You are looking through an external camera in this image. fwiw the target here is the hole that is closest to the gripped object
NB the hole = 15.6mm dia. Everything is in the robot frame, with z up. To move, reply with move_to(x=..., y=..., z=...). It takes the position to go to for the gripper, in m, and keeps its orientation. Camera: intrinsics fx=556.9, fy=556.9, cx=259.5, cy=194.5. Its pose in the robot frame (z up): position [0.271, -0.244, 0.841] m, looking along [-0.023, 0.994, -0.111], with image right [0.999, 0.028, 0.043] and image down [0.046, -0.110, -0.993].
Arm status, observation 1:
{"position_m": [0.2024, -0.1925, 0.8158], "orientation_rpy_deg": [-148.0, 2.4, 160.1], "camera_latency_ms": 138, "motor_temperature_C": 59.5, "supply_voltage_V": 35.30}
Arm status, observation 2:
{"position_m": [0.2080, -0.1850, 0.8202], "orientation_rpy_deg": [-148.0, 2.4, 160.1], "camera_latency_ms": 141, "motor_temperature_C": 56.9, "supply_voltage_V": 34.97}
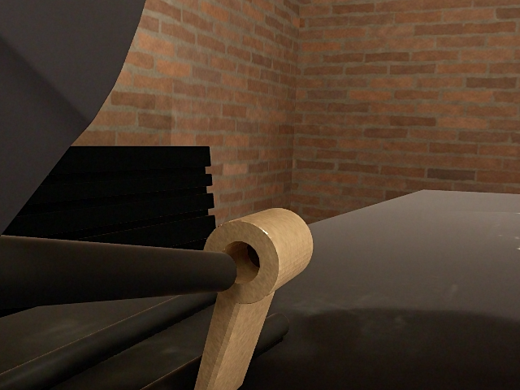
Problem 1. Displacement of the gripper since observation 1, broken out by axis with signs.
[0.0056, 0.0075, 0.0044]
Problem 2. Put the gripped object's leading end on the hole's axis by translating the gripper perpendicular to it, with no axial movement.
move_to(x=0.2082, y=-0.1851, z=0.8205)
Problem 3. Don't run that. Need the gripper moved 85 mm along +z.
move_to(x=0.2080, y=-0.1850, z=0.9052)
